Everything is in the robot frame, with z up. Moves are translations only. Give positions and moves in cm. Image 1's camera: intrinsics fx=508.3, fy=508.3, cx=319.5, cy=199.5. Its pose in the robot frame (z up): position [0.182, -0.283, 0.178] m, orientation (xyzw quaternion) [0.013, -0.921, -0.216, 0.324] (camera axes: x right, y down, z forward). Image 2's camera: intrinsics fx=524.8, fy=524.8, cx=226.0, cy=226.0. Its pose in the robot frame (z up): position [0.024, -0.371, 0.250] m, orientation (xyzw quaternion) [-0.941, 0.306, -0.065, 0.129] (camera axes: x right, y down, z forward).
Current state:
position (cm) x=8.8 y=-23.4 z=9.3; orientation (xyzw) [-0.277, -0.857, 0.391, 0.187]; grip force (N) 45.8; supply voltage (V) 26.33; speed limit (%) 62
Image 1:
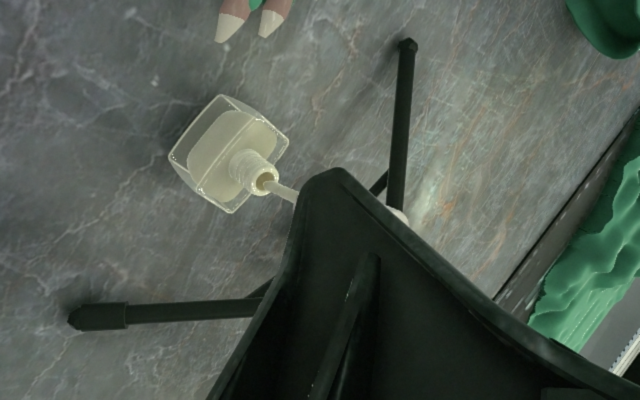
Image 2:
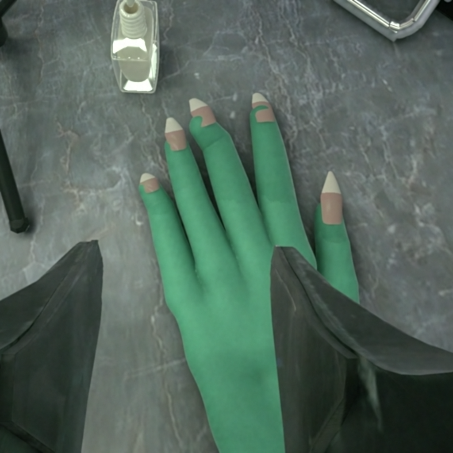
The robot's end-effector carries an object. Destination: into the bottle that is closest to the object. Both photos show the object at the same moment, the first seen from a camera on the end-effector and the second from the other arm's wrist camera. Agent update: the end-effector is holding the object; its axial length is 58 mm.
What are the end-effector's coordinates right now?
x=8.8 y=-23.4 z=9.3
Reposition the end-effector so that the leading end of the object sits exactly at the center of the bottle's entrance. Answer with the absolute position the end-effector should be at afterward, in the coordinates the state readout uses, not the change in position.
x=8.8 y=-23.4 z=9.2
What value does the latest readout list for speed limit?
62%
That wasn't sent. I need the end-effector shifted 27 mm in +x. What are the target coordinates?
x=11.5 y=-23.4 z=9.3
